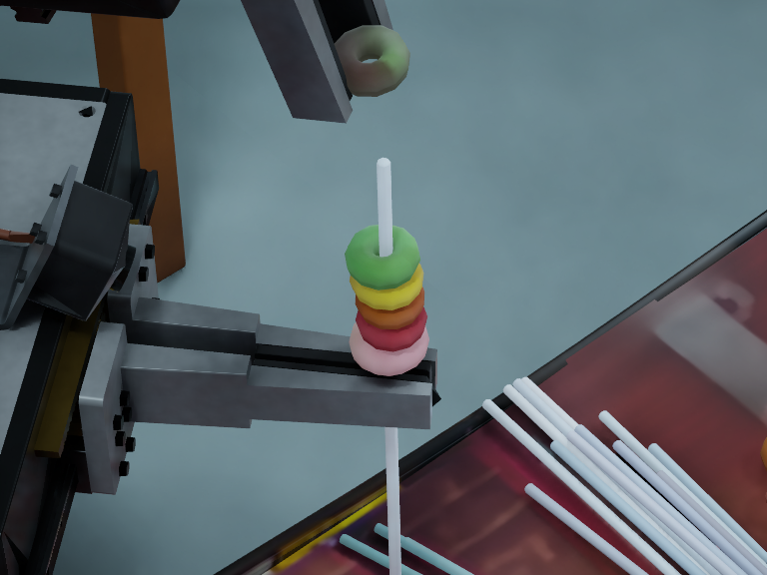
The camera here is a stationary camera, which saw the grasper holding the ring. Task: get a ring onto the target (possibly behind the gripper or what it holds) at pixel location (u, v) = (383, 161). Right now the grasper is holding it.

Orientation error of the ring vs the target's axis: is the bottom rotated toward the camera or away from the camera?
away
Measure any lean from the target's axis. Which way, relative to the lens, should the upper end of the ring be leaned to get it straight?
Away from the lens
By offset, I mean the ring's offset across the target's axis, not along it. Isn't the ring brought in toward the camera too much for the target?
Yes
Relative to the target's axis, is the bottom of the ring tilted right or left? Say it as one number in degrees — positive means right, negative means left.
5
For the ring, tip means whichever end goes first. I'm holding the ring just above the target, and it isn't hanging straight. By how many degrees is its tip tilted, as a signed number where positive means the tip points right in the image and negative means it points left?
5°
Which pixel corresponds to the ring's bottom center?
(371, 72)
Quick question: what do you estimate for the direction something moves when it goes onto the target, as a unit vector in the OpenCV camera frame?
[0.01, 0.69, 0.73]
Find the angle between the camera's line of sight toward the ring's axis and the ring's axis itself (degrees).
44°
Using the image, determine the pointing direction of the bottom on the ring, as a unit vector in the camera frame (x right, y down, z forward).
[0.10, 0.63, 0.77]
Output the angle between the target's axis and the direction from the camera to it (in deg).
46°
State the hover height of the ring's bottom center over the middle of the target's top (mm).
28.5 mm
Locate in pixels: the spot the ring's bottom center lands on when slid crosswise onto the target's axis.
(382, 69)
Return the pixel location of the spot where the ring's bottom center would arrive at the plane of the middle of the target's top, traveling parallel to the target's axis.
(373, 164)
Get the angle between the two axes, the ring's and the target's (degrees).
7°
